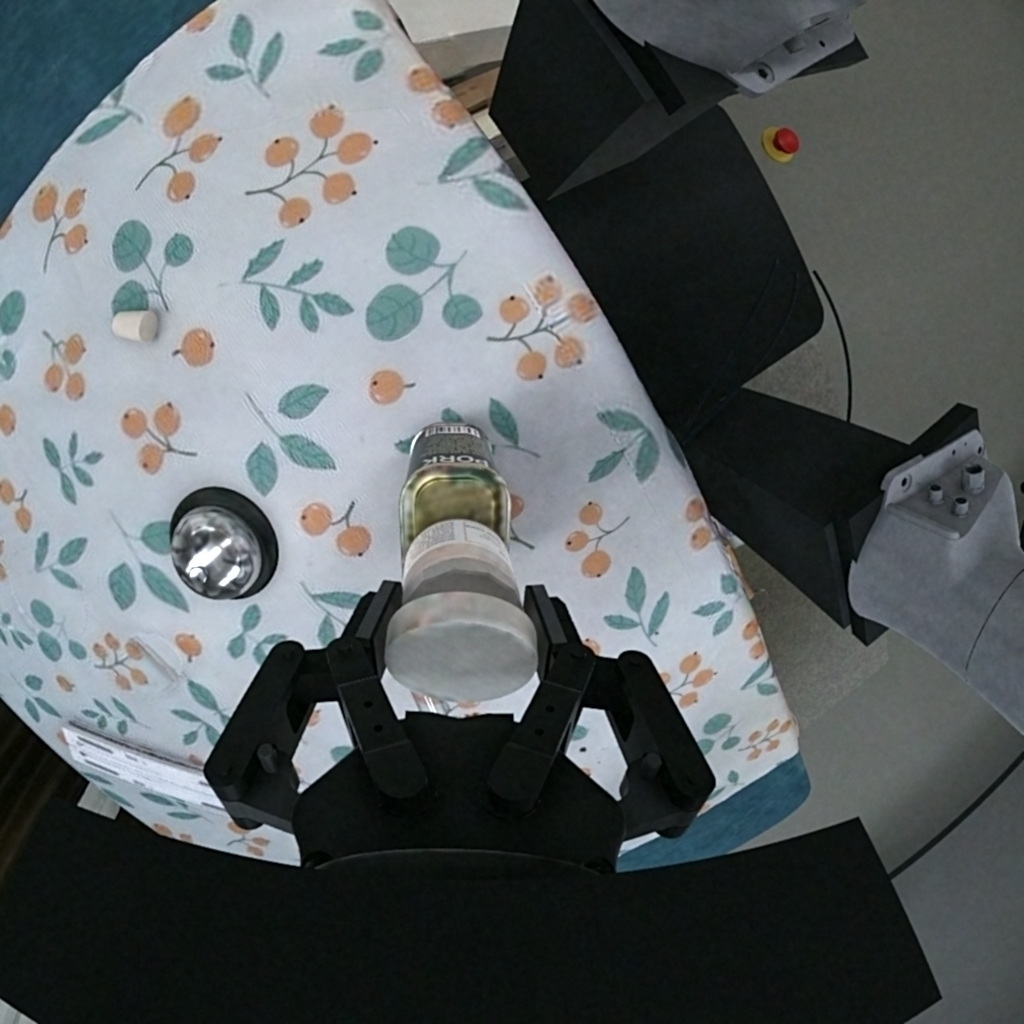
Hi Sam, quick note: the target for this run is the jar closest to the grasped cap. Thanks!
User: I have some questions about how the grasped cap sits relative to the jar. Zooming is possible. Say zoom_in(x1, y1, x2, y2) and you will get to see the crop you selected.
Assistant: zoom_in(350, 500, 620, 770)
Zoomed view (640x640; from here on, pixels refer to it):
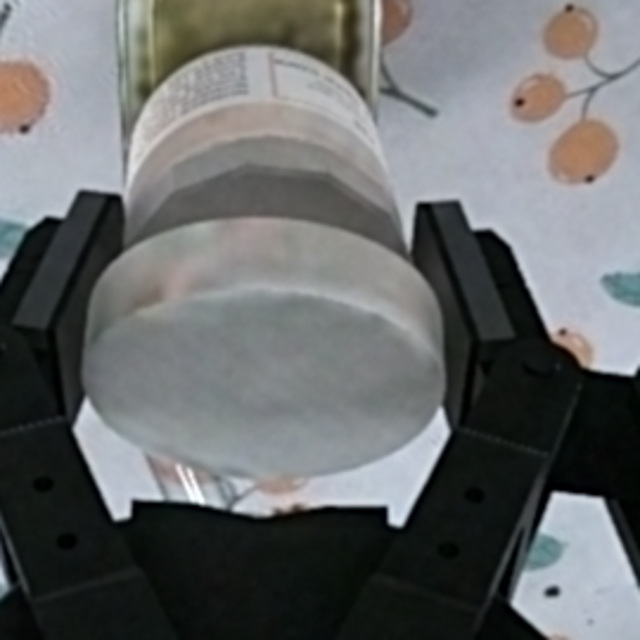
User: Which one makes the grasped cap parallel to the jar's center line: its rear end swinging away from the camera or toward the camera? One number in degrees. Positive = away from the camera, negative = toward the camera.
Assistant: -19
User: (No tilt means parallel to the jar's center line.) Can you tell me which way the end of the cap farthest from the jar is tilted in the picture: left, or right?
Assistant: Left
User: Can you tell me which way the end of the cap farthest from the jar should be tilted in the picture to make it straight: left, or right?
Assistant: Right
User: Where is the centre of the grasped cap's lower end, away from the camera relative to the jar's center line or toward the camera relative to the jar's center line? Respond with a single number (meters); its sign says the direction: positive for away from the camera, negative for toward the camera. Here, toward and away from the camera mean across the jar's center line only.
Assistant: -0.0003
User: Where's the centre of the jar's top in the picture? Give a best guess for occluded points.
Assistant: (266, 295)
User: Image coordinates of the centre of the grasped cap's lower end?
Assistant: (264, 329)
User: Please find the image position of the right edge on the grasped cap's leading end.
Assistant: (441, 327)
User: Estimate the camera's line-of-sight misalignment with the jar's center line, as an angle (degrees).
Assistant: 34°
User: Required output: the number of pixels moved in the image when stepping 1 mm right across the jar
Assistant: 6.1
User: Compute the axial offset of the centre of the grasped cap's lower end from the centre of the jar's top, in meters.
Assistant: 0.0098 m
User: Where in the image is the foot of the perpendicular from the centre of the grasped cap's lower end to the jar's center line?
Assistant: (270, 330)
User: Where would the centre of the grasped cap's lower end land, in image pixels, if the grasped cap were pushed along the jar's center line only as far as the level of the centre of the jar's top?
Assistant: (261, 294)
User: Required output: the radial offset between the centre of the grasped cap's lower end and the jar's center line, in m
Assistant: 0.0008 m
